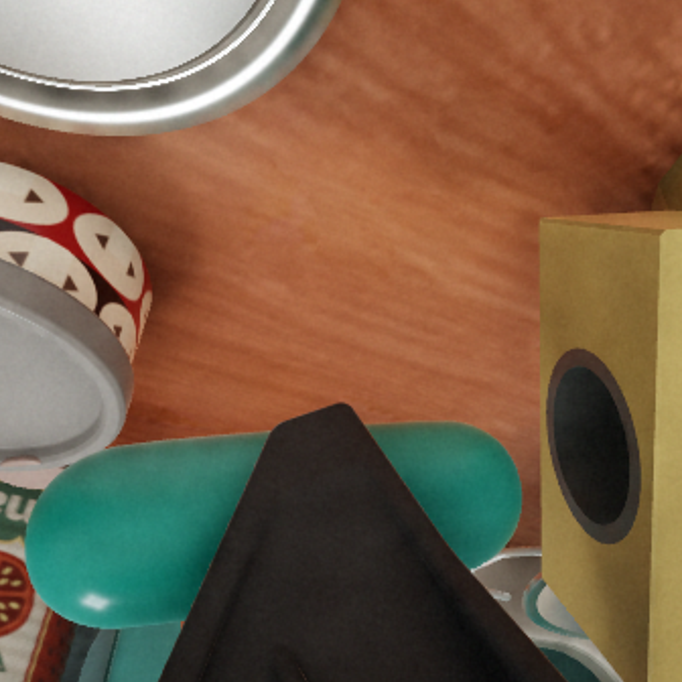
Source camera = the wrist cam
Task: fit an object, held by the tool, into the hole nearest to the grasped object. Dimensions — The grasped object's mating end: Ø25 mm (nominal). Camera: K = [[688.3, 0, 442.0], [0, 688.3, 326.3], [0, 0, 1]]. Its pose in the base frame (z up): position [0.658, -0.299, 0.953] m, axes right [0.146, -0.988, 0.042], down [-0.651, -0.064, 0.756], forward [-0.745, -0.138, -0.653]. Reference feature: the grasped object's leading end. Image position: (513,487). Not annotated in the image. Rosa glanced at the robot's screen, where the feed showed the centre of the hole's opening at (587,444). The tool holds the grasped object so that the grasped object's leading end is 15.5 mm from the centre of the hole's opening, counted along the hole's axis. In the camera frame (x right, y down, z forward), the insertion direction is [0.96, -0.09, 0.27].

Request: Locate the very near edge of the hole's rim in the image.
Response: (625,436)

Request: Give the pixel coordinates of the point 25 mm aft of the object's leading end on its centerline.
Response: (372,504)

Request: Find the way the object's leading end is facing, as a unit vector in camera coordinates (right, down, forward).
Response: [0.93, -0.03, 0.35]

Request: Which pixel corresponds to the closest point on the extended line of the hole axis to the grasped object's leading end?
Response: (507,456)

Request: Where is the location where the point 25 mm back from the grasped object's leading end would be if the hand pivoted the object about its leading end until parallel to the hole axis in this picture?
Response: (369,511)

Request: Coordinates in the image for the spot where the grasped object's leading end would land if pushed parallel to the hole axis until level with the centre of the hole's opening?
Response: (594,473)

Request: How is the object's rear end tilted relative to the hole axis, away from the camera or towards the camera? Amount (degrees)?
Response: 6 degrees towards

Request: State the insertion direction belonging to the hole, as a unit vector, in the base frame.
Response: [0.00, -0.98, -0.21]

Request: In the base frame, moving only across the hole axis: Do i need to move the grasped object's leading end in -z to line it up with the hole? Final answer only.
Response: yes

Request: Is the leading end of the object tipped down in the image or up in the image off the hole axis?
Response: down
